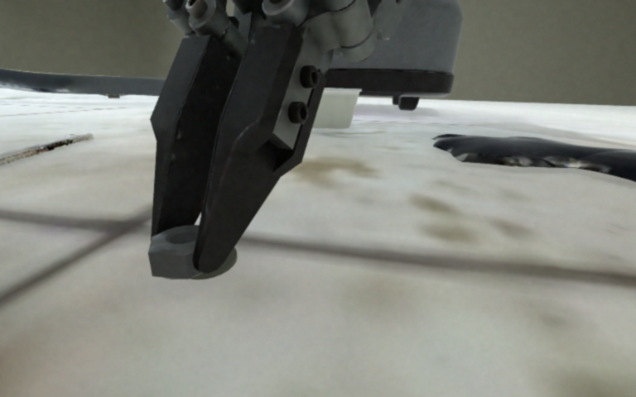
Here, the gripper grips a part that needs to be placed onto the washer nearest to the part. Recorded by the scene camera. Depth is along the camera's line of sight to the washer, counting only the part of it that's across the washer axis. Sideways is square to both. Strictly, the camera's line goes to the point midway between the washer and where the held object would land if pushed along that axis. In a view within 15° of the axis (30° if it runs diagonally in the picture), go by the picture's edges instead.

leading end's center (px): [187, 263]
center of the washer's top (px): [207, 255]
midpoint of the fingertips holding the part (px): [181, 266]
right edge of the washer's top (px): [236, 248]
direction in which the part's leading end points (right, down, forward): [-0.04, 0.95, 0.31]
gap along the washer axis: 1.3 mm
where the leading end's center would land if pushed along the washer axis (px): [188, 267]
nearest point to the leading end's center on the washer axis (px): [206, 251]
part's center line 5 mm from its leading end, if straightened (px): [184, 247]

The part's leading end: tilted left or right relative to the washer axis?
left

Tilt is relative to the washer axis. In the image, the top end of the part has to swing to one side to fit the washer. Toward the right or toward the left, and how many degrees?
Toward the left, 2°

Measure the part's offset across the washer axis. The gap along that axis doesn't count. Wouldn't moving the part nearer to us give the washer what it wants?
No

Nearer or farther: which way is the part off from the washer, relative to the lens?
Nearer

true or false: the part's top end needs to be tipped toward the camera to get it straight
true

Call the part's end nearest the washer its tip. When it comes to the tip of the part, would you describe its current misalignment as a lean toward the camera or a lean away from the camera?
Toward

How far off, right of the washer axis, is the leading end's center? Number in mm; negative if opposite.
-5.0
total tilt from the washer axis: 4°
